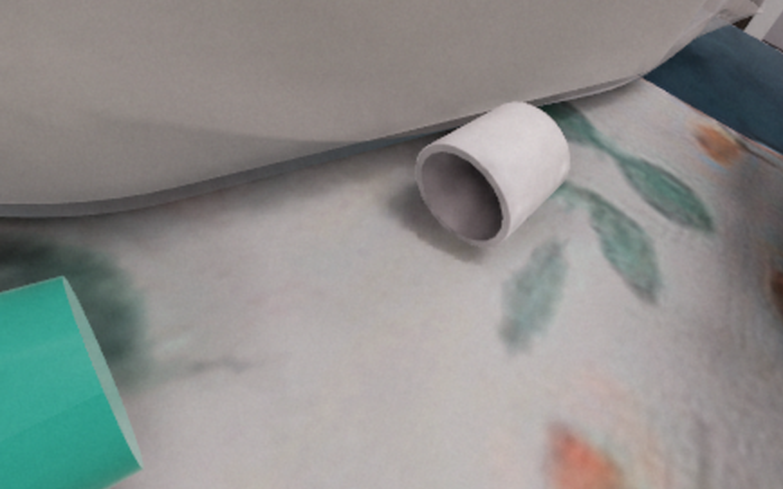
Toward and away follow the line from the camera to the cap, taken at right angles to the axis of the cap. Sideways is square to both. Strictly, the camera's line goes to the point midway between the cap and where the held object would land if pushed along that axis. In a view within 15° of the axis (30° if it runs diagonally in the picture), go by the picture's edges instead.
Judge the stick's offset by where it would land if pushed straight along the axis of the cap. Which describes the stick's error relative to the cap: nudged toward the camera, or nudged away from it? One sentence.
It's nudged toward the camera.

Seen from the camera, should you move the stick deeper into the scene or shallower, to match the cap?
Deeper

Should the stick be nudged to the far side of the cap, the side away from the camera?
Yes

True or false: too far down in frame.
False

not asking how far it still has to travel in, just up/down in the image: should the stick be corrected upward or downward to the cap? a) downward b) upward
a

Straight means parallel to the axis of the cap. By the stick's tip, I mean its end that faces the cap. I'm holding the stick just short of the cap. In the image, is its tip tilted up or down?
Down
